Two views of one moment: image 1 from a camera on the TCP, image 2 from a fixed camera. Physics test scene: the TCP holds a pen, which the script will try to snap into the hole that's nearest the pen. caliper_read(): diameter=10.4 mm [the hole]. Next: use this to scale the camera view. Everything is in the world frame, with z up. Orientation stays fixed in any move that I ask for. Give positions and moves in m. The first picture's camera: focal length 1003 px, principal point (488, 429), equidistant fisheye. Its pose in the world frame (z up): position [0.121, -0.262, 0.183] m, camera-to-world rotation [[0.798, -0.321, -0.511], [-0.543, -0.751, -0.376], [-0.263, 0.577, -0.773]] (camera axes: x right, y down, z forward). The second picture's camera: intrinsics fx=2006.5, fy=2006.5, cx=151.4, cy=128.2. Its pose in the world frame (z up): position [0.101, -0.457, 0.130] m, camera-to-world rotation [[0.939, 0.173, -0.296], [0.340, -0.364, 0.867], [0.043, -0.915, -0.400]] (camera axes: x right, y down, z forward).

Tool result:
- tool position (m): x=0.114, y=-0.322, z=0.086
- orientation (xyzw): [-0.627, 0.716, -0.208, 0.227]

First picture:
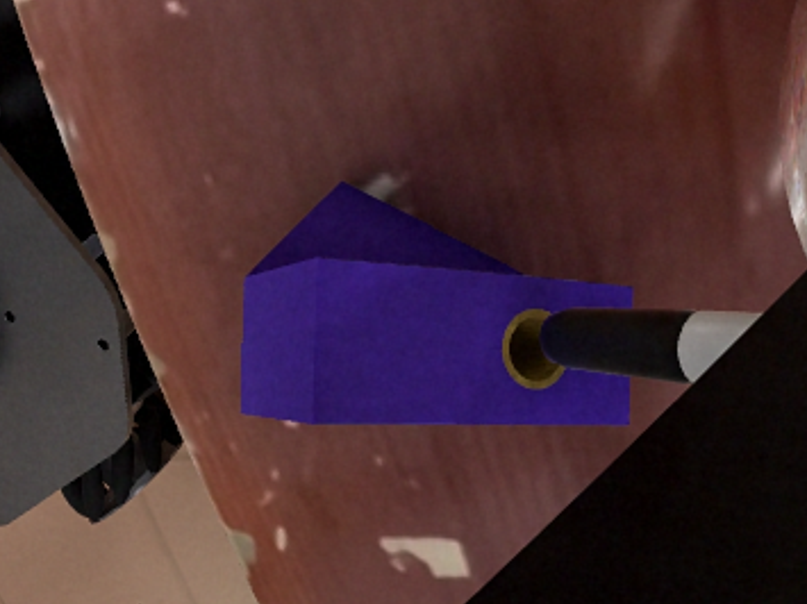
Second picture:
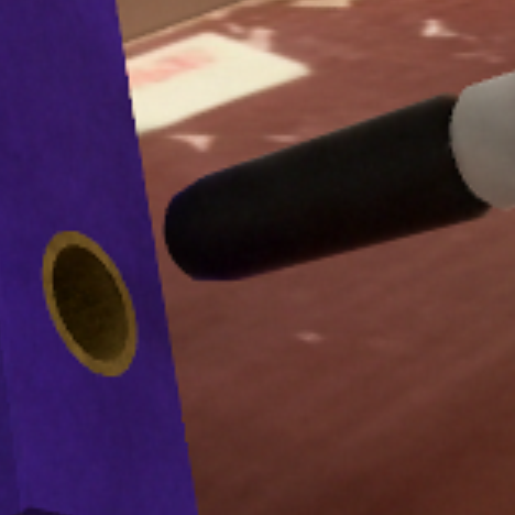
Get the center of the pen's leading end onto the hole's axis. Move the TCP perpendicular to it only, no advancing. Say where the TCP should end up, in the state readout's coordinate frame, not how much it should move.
x=0.115, y=-0.325, z=0.085
